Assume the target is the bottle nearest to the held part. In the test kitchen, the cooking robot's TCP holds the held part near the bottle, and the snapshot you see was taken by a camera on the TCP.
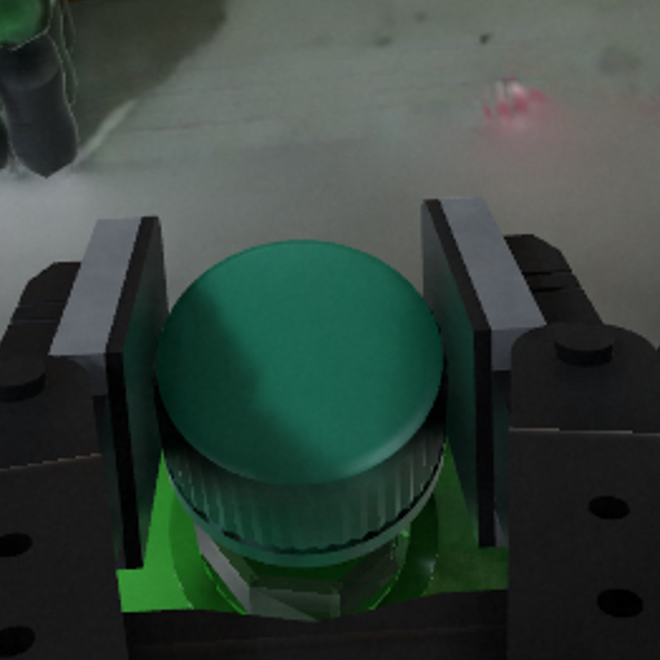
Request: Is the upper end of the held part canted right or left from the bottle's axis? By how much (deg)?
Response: 2.1° left
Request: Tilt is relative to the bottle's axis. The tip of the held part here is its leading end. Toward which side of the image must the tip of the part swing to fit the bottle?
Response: Left
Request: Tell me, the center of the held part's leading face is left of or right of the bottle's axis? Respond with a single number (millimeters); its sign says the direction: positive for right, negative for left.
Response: 0
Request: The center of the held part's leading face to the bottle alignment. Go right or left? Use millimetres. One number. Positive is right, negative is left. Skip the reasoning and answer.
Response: 0
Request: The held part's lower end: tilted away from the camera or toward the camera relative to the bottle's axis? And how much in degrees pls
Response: 8.8° toward
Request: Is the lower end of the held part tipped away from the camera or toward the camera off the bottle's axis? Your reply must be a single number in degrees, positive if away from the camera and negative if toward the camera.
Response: -8.8
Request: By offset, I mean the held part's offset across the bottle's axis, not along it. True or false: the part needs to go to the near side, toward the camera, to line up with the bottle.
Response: True
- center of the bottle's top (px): (304, 480)
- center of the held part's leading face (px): (303, 432)
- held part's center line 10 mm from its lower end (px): (300, 383)
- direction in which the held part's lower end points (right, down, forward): [0.04, 0.71, 0.70]
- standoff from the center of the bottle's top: 5 mm
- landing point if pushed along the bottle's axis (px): (303, 449)
